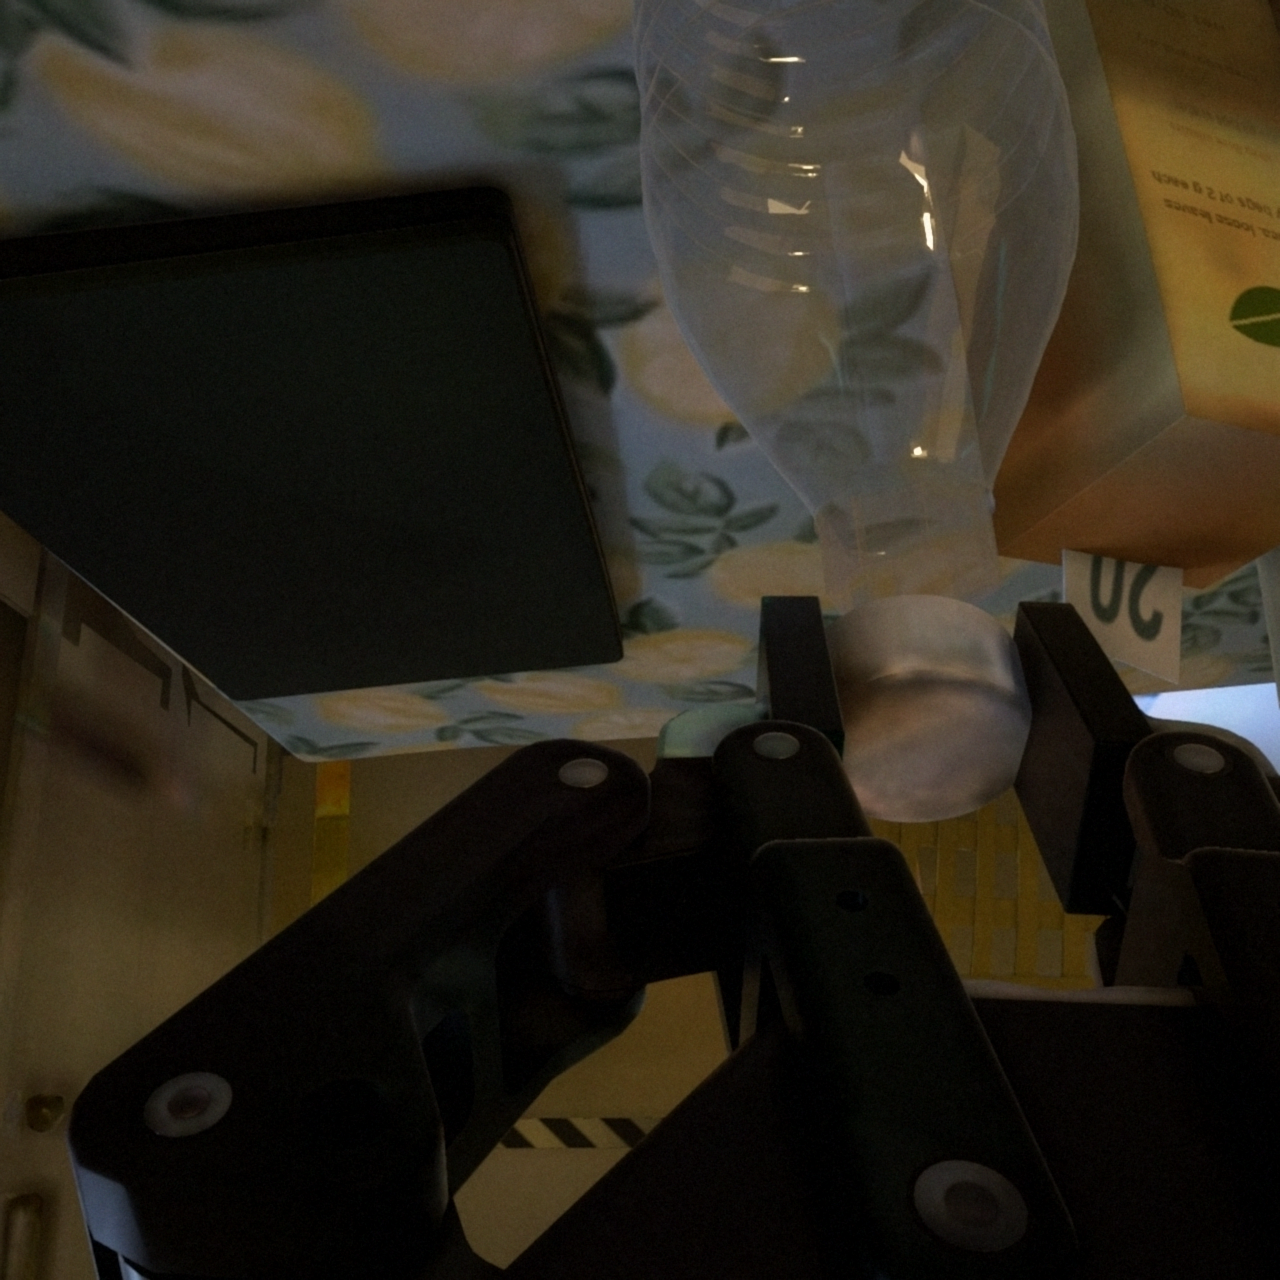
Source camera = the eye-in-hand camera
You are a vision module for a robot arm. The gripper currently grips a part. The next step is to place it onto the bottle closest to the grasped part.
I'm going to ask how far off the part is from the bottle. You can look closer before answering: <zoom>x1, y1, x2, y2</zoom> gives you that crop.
<zoom>710, 490, 1100, 880</zoom>
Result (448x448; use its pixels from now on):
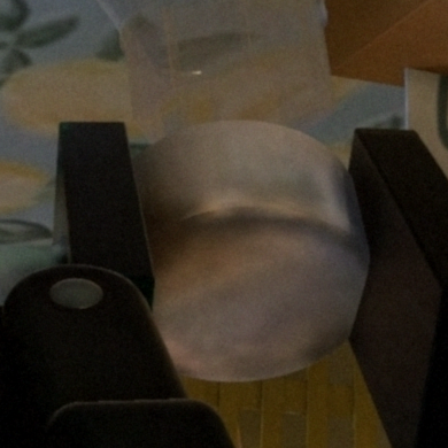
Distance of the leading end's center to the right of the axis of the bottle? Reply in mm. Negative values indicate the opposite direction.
-2
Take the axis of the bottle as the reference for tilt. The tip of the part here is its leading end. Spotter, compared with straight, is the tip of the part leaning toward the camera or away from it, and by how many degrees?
Away from the camera, 26°
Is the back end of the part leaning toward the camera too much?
Yes
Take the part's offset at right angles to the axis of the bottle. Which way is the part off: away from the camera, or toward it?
away
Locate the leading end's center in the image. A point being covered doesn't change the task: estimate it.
(228, 209)
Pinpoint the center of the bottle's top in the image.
(234, 115)
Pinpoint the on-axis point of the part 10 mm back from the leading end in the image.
(237, 273)
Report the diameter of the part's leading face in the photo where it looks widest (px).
254
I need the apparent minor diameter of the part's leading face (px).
178
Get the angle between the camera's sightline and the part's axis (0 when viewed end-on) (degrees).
44
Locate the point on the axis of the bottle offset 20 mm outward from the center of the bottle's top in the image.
(257, 281)
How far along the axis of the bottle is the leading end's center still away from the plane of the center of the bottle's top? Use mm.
11 mm
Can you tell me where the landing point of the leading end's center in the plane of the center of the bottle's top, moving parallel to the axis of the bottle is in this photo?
(216, 123)
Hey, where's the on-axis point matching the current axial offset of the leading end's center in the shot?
(246, 202)
